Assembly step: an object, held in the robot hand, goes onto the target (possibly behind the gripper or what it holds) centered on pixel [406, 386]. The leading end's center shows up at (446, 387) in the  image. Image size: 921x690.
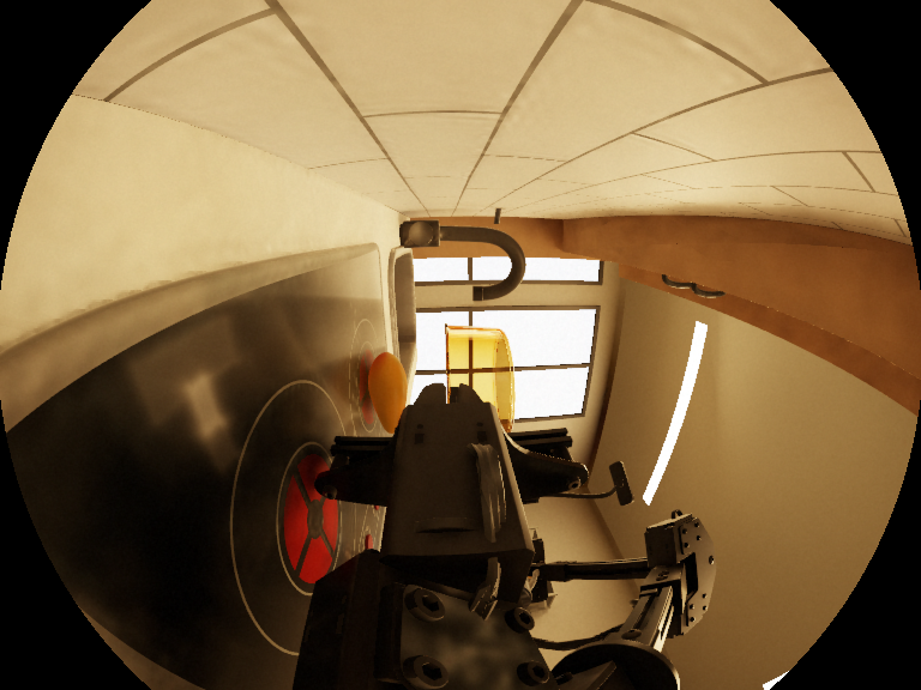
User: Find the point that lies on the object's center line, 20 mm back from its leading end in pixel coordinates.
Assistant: (476, 386)
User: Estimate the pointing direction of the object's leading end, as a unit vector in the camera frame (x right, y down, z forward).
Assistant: [-1.00, 0.03, -0.05]
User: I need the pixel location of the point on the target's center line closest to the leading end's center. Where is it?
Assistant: (446, 385)
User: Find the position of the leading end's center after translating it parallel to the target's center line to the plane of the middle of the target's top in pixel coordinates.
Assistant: (407, 388)
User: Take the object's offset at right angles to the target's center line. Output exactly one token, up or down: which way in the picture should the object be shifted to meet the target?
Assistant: up
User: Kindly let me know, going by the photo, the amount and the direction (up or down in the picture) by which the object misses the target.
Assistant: Down, 2 mm
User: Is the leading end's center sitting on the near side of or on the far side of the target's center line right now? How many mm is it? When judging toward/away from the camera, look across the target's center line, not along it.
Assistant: Unclear from this view: probably between 5 mm to the near side and 22 mm to the far side. I'd look again from closer, or from another side.
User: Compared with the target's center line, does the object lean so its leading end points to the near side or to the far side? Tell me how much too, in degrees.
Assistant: 0°
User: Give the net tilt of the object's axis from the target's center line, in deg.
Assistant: 0°
